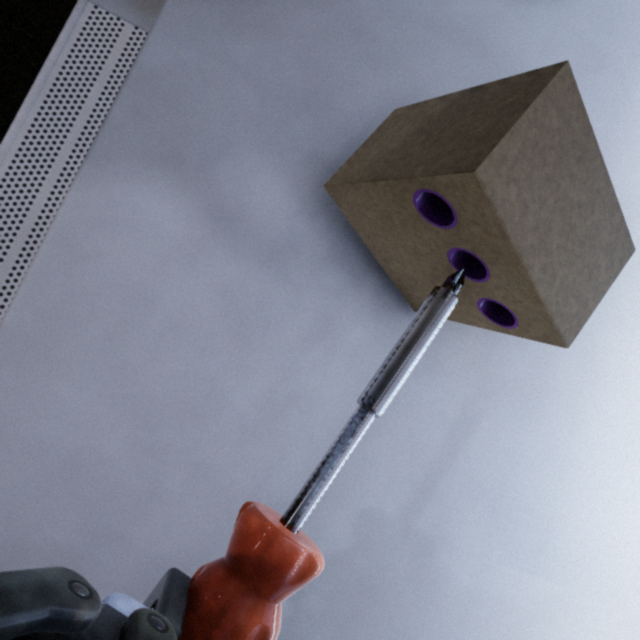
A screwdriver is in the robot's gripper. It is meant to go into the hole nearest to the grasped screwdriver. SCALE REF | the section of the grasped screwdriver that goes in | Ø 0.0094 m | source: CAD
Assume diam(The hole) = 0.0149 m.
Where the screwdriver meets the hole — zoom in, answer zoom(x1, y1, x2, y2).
zoom(390, 180, 550, 340)
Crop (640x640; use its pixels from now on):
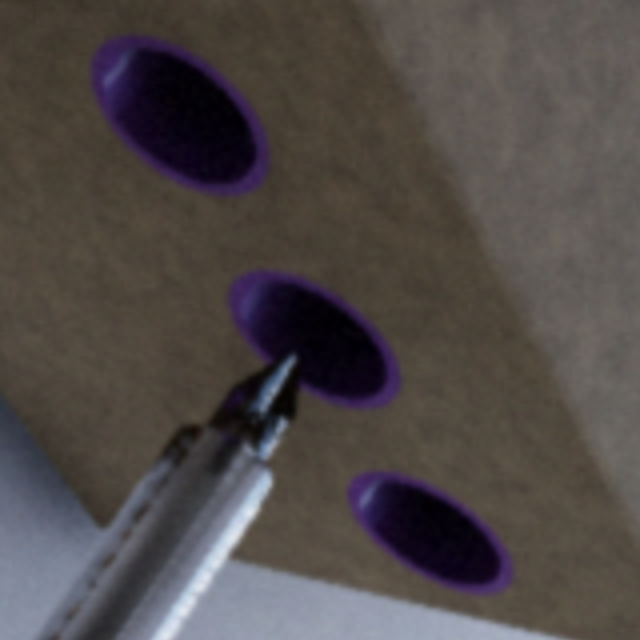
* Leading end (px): [294, 356]
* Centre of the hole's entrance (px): [312, 340]
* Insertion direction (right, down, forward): [0.63, -0.74, 0.24]
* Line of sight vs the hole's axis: 61°
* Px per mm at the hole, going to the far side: 5.6
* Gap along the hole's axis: 5.3 mm
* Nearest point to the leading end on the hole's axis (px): [279, 383]
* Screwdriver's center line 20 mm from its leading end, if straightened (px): [159, 526]
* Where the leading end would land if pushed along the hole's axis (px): [328, 313]
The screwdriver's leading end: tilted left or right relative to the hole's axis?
Left
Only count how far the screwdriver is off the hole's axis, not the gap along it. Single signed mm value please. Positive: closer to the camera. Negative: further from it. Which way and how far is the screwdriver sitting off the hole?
5.5
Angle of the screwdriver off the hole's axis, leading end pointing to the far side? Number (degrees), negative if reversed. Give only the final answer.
-2
